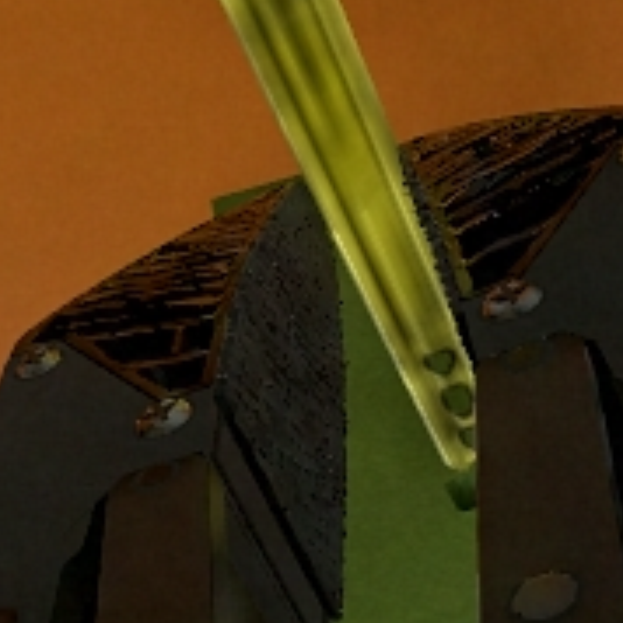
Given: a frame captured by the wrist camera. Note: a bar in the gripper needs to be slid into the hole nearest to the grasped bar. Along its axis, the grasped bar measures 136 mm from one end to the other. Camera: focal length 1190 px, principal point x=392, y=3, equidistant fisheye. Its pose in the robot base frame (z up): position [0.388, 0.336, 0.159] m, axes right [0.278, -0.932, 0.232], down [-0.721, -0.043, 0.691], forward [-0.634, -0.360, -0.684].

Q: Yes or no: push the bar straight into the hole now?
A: No. Tilt the bar's rear end 6 deg right and 15 deg to the near side, pivoting on its leading end. Shift the bar 2.4 mm to the near side. Then slide it straight in.
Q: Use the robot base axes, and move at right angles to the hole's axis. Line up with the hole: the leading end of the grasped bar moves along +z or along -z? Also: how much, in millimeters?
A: 2.4 mm +z
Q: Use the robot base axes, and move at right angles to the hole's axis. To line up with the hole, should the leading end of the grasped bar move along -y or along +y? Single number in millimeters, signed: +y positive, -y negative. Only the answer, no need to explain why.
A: -0.8
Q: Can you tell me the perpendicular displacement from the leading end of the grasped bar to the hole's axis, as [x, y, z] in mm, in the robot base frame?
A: [0.4, -0.8, 2.4]
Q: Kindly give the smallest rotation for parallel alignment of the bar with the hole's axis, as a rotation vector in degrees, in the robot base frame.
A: [7, -14, -5]
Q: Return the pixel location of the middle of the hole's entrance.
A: x=497, y=483
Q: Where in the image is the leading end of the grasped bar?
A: x=485, y=459
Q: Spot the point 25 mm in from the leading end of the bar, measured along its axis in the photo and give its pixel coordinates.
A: x=446, y=375
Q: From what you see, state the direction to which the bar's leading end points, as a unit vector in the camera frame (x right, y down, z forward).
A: [0.30, 0.80, 0.52]
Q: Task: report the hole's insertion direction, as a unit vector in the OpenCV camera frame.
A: [0.16, 0.67, 0.73]
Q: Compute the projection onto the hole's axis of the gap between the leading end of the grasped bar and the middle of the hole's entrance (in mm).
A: 7.4
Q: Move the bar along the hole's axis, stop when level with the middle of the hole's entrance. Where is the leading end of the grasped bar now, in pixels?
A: x=489, y=473
